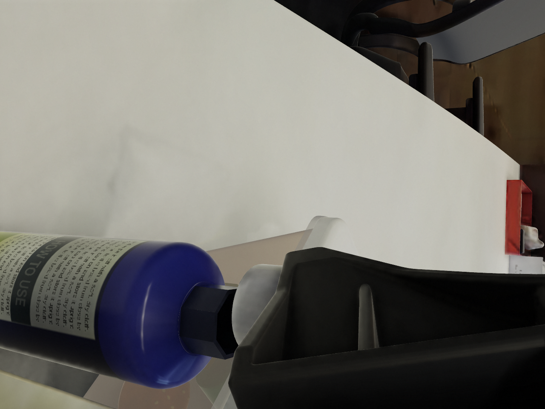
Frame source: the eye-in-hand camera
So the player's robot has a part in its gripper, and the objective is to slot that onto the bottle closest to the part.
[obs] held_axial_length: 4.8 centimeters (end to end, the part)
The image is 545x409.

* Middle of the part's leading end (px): (256, 307)
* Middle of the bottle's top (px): (234, 323)
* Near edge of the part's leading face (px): (231, 303)
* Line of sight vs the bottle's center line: 55°
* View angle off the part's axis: 58°
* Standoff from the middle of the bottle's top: 5.4 mm
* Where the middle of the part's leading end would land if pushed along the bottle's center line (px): (243, 306)

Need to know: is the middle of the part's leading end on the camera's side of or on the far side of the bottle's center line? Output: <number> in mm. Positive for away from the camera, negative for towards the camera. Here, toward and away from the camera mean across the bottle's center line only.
3.4
